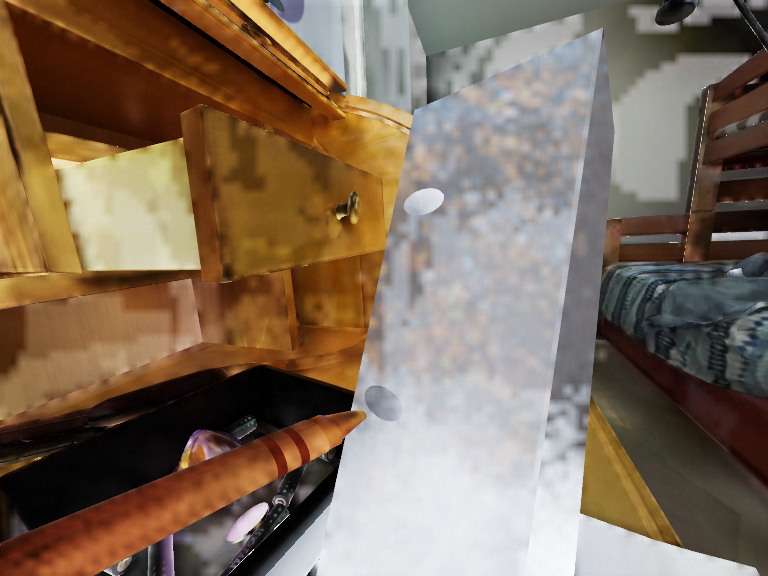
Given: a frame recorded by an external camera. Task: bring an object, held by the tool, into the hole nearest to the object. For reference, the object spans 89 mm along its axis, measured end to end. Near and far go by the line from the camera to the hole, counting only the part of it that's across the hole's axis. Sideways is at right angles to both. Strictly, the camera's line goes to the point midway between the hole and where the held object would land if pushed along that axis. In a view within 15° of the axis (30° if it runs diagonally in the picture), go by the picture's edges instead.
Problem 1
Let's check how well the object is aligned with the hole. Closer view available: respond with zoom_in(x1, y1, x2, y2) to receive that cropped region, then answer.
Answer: zoom_in(160, 250, 470, 560)
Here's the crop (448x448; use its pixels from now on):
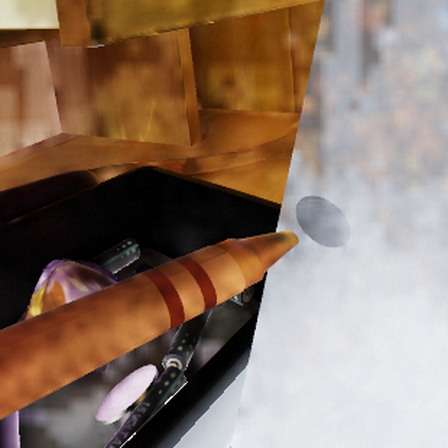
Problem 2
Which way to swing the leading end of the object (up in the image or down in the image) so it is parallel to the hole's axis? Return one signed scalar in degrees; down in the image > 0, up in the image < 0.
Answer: 12
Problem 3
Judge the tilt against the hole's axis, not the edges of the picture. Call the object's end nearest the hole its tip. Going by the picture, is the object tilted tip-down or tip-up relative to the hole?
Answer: tip-up
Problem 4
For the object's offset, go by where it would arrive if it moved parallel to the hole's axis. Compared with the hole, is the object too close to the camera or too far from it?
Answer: Too far
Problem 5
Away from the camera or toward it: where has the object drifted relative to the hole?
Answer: Away from it
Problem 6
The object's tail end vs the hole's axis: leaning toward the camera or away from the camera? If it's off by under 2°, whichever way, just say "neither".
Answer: Away
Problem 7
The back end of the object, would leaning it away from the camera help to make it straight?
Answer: No
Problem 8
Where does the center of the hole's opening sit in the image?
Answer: (321, 220)
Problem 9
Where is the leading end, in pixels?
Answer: (292, 236)
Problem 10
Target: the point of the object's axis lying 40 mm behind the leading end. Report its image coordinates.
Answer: (32, 355)
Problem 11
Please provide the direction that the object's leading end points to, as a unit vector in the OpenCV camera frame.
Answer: [0.70, -0.02, 0.72]
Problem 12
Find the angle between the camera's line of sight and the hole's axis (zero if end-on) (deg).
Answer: 42°
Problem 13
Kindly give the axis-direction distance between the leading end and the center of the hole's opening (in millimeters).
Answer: 3.4 mm
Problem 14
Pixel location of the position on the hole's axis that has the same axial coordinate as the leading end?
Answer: (308, 222)
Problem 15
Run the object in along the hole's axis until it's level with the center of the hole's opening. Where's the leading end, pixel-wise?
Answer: (305, 234)
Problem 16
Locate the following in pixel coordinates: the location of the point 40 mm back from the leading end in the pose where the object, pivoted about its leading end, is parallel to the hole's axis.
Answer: (44, 275)
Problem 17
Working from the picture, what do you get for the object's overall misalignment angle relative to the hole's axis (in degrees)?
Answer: 14°
